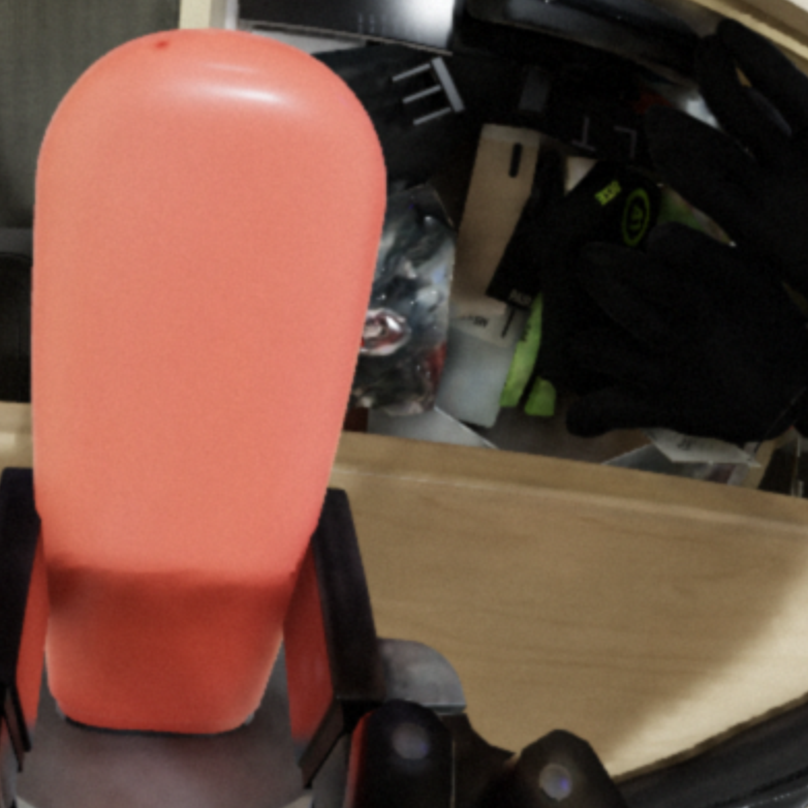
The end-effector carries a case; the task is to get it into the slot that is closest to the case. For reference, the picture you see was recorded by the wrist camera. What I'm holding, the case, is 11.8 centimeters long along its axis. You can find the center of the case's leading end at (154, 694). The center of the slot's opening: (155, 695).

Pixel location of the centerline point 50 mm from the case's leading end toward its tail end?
(173, 527)

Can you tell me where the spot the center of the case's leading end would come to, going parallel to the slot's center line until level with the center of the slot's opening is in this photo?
(153, 712)

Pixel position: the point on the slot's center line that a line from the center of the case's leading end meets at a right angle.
(155, 676)

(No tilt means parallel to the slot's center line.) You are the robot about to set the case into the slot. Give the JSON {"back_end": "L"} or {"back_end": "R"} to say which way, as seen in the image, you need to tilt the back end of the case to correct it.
{"back_end": "L"}

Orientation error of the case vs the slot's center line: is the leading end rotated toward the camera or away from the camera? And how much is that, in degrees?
away, 1°

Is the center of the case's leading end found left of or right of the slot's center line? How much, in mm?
left, 0.2 mm

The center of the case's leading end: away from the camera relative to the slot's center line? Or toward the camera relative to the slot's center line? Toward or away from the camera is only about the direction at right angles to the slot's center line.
toward

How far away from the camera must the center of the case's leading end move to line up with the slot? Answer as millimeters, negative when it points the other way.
4.2
